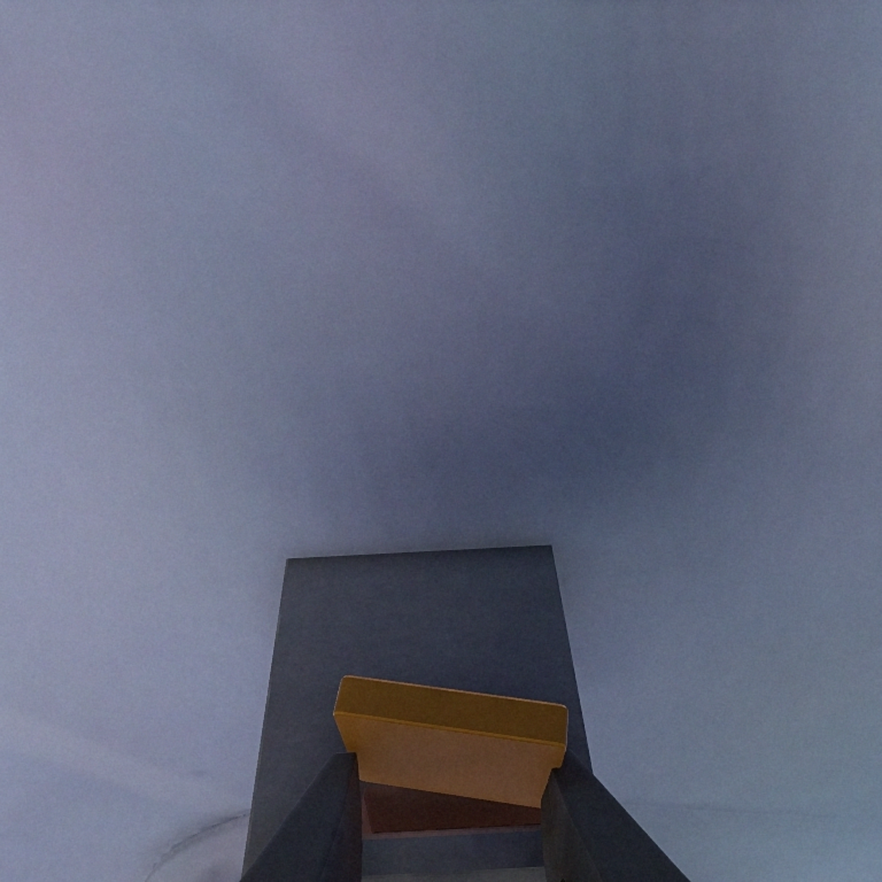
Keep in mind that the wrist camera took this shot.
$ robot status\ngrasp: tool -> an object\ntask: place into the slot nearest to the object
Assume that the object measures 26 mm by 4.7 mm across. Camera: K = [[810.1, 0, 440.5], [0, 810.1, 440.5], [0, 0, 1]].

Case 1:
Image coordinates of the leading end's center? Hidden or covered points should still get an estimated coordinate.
[454, 777]

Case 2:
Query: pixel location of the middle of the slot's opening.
[456, 805]

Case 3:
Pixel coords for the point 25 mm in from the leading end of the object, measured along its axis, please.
[450, 712]

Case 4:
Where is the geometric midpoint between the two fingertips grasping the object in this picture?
[450, 787]

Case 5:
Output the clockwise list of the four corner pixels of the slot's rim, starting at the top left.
[362, 787], [547, 777], [554, 824], [360, 834]

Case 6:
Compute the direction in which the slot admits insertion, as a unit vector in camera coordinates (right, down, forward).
[0.04, 0.75, 0.66]

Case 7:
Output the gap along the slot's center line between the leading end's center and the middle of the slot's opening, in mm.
14 mm

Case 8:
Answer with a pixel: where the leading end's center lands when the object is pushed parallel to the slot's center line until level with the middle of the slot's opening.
[457, 821]

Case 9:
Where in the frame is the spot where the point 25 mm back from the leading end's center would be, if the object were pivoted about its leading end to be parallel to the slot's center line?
[448, 673]

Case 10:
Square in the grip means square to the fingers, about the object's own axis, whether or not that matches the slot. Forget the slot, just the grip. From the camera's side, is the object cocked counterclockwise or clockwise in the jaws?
clockwise

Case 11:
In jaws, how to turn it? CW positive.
-10°

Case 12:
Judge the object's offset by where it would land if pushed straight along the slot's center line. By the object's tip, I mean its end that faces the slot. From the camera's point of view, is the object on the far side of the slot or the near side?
The near side

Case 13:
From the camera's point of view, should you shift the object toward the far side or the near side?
The far side

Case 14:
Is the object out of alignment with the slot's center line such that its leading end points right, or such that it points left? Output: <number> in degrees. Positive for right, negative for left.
0

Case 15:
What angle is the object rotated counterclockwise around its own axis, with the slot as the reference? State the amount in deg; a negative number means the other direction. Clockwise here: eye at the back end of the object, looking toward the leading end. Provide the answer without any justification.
-11

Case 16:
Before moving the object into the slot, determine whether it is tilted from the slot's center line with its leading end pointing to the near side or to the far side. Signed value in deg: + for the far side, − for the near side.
11

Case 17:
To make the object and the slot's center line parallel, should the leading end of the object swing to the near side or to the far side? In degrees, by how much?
near side, 11 degrees

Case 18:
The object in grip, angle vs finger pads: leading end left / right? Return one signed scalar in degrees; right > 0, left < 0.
2
